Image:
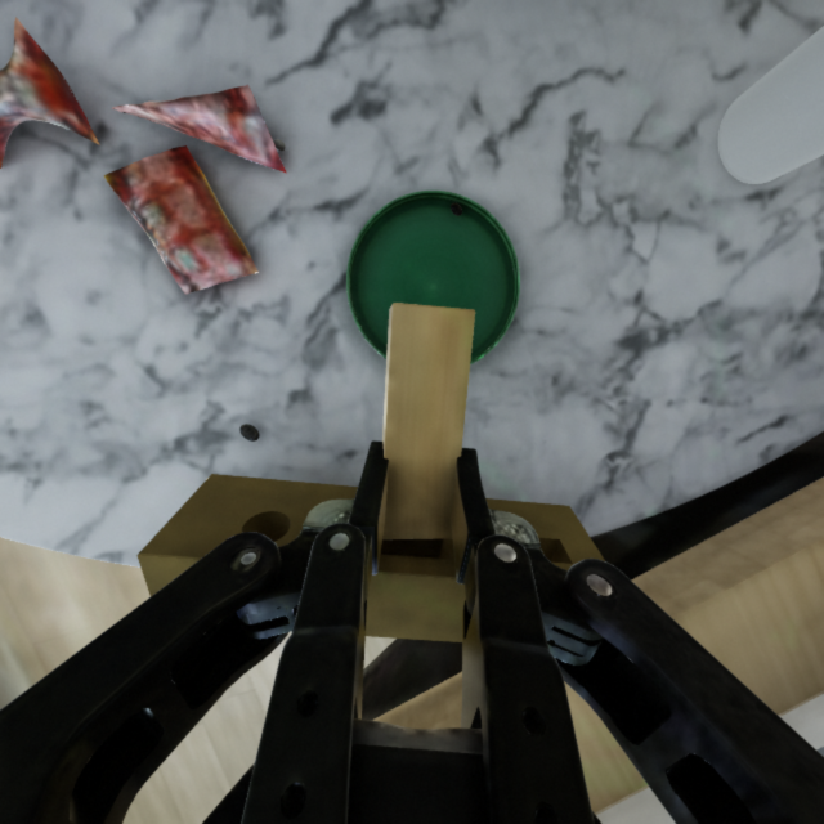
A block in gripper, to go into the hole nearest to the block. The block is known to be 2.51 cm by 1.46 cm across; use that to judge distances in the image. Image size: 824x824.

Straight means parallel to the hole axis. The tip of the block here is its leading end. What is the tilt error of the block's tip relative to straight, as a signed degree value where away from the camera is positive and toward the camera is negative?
-14°

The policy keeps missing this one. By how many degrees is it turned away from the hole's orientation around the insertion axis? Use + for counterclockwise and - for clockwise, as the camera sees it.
6°

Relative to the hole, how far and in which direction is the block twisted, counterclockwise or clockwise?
It's twisted 6° counterclockwise.

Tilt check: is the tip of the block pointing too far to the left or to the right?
right

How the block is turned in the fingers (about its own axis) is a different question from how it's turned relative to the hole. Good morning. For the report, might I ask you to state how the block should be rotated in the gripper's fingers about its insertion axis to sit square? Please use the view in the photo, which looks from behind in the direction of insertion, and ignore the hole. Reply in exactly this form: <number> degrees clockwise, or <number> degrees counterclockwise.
9 degrees clockwise
